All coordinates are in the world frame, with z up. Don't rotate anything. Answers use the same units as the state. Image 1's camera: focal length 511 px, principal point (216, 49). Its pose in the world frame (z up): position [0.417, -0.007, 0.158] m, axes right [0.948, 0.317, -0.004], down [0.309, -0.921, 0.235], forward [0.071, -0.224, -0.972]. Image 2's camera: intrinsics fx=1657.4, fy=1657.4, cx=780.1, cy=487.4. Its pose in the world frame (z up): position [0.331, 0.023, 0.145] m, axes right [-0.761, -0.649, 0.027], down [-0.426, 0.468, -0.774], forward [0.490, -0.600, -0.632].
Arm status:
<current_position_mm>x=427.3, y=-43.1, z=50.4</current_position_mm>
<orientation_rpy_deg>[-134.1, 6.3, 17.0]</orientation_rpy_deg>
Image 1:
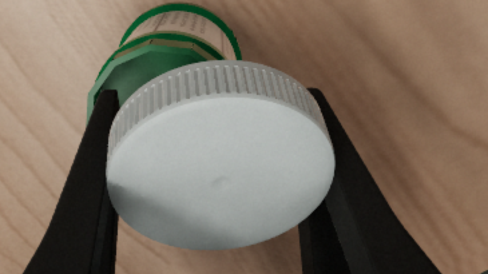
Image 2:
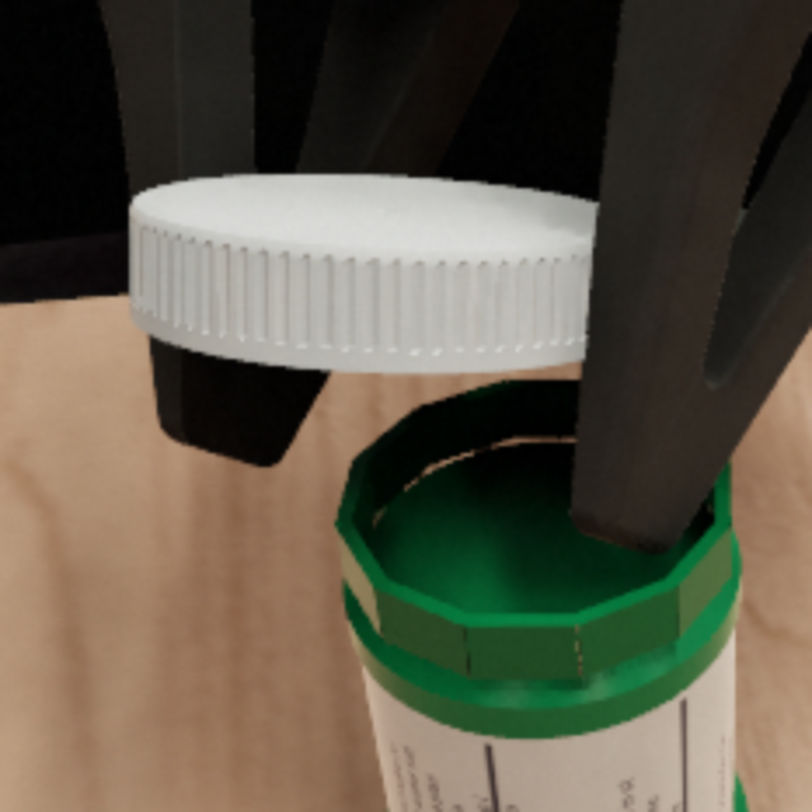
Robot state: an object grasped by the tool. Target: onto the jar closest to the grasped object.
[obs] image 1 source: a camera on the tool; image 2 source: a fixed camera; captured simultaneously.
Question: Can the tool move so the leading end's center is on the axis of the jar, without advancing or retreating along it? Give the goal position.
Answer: x=416.3, y=-48.2, z=50.4

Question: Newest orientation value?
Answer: [-134.1, 6.3, 17.0]
